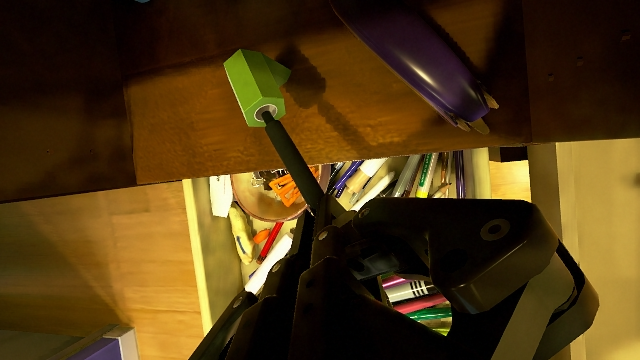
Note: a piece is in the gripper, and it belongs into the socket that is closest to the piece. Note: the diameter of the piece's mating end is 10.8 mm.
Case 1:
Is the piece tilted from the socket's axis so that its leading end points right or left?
Left

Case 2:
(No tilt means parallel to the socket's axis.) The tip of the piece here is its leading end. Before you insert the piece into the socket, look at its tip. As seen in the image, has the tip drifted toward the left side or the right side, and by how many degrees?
The left side, 5 degrees

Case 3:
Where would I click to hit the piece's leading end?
(265, 114)

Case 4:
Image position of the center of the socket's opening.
(265, 113)

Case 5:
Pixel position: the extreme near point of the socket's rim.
(262, 106)

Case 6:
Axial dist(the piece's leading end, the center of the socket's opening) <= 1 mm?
Yes

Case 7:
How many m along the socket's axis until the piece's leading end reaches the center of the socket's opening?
0.0005 m

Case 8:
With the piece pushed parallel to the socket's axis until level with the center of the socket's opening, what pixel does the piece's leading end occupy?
(265, 113)

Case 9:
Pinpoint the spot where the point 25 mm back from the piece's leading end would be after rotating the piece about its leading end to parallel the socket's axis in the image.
(280, 147)
